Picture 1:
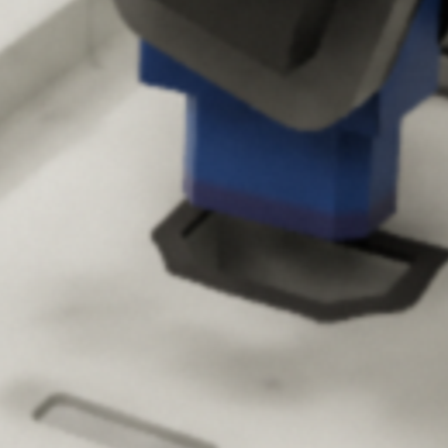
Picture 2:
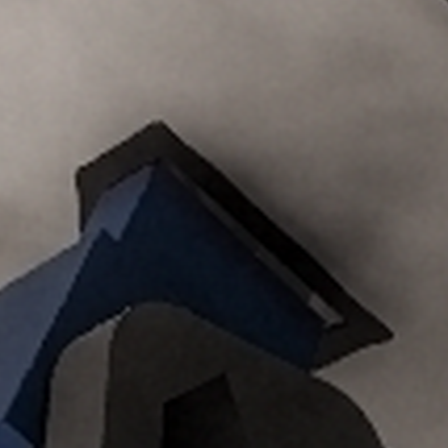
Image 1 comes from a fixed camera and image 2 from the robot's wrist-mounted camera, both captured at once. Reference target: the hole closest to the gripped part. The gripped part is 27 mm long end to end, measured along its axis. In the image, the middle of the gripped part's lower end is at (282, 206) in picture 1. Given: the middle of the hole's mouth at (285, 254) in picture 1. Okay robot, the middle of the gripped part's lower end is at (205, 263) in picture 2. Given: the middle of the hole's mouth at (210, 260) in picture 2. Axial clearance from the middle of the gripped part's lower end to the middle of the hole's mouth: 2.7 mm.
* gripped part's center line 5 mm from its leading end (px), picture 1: (284, 149)
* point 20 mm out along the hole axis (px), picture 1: (289, 32)
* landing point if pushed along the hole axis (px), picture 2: (218, 235)
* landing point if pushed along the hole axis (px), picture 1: (282, 234)
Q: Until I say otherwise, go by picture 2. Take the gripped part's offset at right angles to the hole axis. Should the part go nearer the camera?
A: No
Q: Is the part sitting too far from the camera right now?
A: No
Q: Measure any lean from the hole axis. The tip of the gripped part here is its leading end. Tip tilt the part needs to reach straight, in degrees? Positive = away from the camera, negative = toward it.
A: -7°
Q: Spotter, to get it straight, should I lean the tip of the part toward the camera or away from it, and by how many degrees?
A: Toward the camera, 7°
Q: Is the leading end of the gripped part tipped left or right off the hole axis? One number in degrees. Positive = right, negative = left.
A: -1
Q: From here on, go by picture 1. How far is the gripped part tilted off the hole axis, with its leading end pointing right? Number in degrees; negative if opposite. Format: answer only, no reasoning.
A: -1
